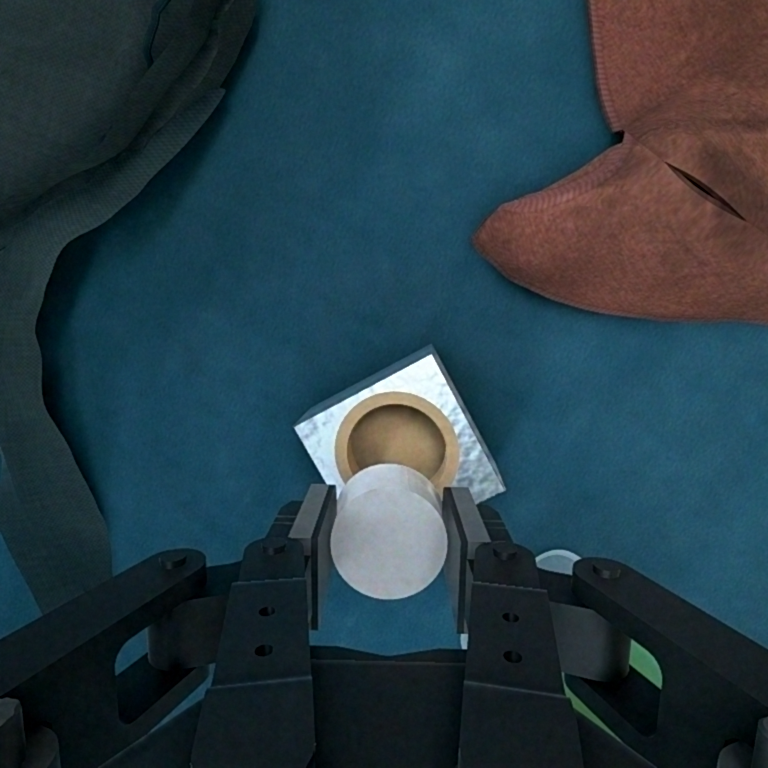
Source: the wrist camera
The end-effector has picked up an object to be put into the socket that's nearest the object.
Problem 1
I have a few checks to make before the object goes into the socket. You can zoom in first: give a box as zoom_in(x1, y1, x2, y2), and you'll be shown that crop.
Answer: zoom_in(290, 340, 540, 590)
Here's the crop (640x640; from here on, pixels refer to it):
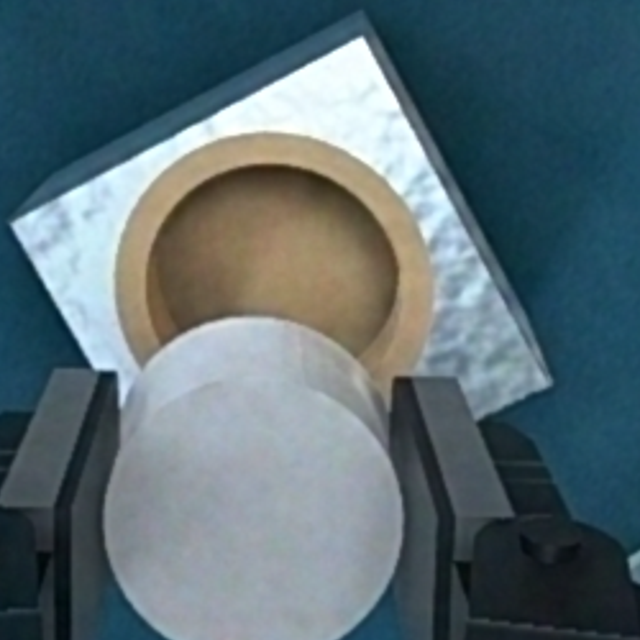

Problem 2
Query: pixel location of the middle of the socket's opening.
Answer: [272, 291]

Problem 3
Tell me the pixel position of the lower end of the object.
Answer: [255, 457]

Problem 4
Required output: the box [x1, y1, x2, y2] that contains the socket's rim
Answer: [145, 163, 401, 414]

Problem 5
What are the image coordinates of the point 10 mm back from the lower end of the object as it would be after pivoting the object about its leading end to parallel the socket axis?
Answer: [249, 496]

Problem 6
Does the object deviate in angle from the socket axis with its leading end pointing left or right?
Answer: Left

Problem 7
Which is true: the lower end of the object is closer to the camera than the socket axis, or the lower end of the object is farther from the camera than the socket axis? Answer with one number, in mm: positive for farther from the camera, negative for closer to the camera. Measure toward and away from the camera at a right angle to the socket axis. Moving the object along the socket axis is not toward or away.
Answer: +12

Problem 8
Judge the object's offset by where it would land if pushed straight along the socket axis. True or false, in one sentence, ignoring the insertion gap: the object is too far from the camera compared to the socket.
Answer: True, it is too far from the camera.

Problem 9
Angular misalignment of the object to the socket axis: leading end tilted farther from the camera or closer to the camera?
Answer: Farther

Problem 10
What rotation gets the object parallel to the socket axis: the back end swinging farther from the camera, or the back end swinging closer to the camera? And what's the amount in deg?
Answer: 4 degrees farther
